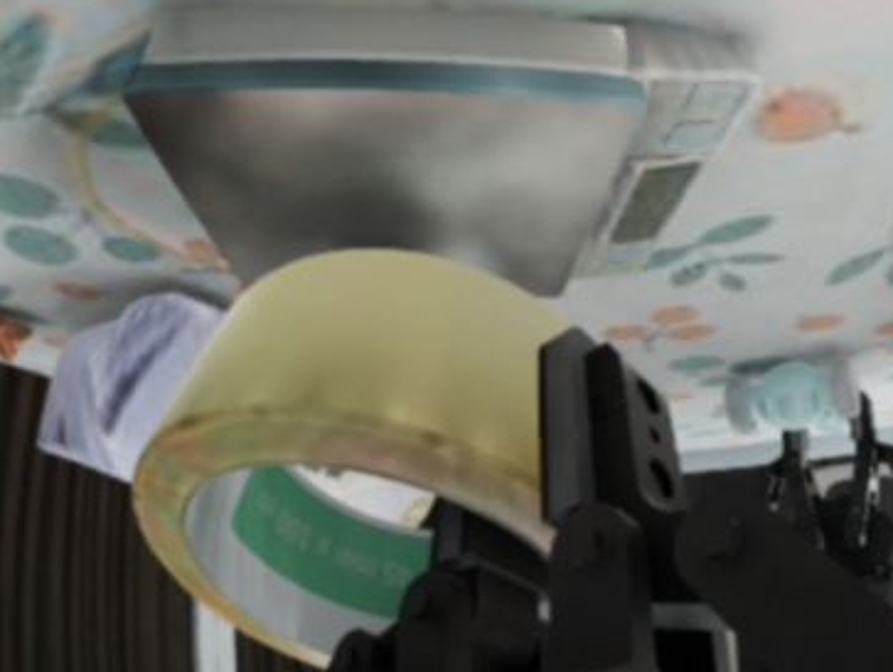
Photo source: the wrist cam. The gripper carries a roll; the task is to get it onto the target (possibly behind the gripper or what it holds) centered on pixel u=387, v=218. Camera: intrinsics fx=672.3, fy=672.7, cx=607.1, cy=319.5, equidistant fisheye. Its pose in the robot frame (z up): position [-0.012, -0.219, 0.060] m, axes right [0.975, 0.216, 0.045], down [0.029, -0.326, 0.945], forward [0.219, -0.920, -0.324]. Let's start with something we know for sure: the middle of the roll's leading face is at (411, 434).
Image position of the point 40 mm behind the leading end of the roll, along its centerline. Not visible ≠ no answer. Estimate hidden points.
(373, 583)
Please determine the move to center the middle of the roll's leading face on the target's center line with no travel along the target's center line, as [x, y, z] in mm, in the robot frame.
[-7.0, 16.2, 0.0]
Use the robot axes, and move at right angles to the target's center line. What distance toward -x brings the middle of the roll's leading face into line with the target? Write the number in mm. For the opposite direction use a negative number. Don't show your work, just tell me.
7.0
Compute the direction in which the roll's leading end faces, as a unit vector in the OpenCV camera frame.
[-0.01, -0.60, 0.80]
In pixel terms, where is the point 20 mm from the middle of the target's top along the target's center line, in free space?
(380, 299)
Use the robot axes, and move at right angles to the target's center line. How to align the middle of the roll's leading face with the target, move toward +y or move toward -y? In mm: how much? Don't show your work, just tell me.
+y, 16.2 mm
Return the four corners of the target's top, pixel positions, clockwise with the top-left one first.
(112, 90), (653, 103), (564, 300), (244, 290)
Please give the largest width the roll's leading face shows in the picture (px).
427 px
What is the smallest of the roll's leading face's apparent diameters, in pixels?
292 px
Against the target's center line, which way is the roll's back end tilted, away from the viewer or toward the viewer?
Toward
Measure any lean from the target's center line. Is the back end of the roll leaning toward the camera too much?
Yes
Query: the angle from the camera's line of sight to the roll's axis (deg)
49°
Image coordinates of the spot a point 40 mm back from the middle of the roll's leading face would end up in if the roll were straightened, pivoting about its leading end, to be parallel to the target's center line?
(412, 608)
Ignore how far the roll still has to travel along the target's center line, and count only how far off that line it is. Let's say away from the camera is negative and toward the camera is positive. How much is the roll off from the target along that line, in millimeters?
-15.5 mm
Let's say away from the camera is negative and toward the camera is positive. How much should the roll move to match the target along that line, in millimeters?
+15.5 mm
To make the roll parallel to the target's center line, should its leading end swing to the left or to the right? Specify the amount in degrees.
Left, 12°
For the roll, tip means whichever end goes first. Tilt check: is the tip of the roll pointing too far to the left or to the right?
right
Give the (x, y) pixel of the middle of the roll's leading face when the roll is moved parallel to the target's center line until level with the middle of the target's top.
(419, 249)
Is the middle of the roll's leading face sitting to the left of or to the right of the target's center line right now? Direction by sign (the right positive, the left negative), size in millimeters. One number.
8.5
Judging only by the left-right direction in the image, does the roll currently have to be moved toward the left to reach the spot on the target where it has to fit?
Yes
